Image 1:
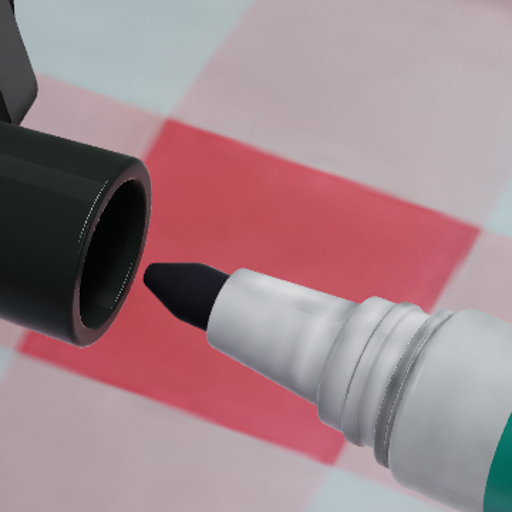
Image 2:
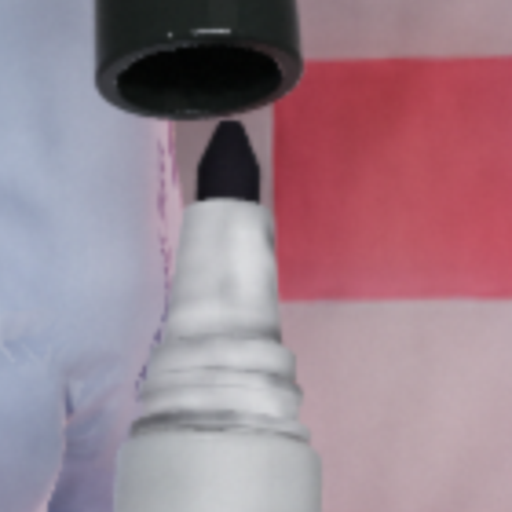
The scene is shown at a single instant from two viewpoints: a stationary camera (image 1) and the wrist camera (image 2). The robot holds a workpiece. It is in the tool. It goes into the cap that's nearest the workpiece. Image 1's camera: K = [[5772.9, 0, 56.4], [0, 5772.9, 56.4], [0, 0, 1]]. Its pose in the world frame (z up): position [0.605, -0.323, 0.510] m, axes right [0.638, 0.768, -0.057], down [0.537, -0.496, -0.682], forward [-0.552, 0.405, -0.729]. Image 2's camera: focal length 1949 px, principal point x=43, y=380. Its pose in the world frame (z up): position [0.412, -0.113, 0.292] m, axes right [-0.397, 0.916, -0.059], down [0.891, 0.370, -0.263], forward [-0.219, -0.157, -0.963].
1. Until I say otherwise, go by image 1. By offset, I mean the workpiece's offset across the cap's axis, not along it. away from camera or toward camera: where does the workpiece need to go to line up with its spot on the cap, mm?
toward camera, 4.8 mm

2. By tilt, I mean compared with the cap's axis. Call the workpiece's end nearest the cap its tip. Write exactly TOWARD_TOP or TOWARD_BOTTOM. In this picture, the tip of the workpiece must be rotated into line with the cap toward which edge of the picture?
TOWARD_BOTTOM

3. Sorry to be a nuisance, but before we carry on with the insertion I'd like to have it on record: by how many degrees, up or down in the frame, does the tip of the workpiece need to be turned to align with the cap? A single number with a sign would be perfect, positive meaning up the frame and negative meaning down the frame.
-5.4°

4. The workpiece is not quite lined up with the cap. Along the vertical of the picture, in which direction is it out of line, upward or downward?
Downward

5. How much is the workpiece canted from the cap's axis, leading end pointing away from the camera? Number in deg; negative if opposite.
1.2

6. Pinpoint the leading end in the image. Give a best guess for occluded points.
x=146, y=272

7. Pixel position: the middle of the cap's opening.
x=112, y=254

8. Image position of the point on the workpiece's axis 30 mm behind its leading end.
x=467, y=410

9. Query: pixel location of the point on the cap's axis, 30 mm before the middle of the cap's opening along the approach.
x=449, y=360

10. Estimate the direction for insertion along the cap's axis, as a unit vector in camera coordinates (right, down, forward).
[-0.91, -0.28, 0.32]

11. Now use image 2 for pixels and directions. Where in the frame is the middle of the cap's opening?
x=199, y=80

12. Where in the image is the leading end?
x=230, y=121

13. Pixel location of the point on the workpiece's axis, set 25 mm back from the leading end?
x=220, y=429

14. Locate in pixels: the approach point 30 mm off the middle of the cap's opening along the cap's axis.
x=221, y=456

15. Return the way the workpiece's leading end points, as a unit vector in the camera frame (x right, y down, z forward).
[0.05, -0.97, 0.22]

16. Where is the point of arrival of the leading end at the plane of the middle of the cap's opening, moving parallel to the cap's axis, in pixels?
x=229, y=100

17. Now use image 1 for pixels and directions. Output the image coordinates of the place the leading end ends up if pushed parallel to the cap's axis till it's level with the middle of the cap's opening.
x=127, y=266

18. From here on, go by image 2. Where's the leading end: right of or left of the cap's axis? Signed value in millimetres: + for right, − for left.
2.3

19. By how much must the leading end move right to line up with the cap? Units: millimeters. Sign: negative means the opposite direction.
-2.3

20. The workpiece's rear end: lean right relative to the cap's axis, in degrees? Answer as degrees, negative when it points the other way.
-5.1
